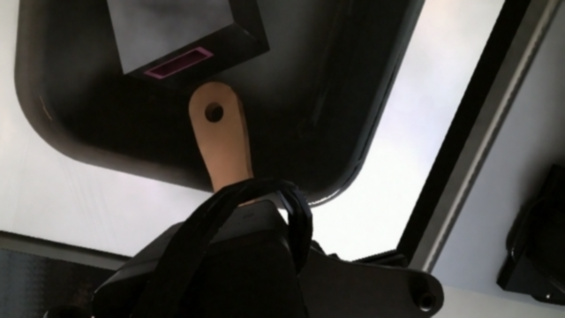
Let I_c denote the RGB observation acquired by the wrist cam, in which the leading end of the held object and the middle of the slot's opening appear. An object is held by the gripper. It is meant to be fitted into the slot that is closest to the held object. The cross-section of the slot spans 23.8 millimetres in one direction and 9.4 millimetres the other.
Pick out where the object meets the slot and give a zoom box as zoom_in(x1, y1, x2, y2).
zoom_in(110, 30, 350, 270)
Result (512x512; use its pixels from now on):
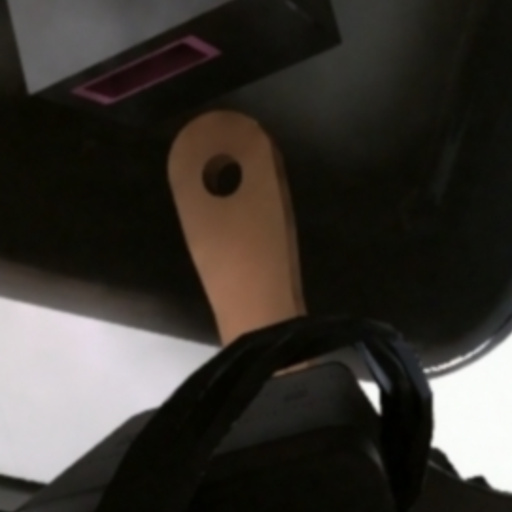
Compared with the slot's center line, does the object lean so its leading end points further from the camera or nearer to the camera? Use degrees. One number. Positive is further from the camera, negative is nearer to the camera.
+1
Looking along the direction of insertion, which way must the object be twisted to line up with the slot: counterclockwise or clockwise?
counterclockwise
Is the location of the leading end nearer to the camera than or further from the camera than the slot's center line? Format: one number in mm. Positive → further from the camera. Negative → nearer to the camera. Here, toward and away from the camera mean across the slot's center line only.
+7.7
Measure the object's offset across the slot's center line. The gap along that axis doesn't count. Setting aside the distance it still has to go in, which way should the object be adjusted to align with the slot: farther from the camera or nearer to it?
Nearer
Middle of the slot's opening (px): (146, 72)
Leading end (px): (213, 117)
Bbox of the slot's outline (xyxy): [82, 41, 210, 99]
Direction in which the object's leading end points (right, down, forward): [-0.26, -0.96, 0.13]
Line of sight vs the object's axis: 69 degrees
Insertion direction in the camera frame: [-0.26, -0.96, 0.11]
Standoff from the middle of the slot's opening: 9.0 mm
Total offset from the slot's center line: 13.2 mm
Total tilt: 1 degree
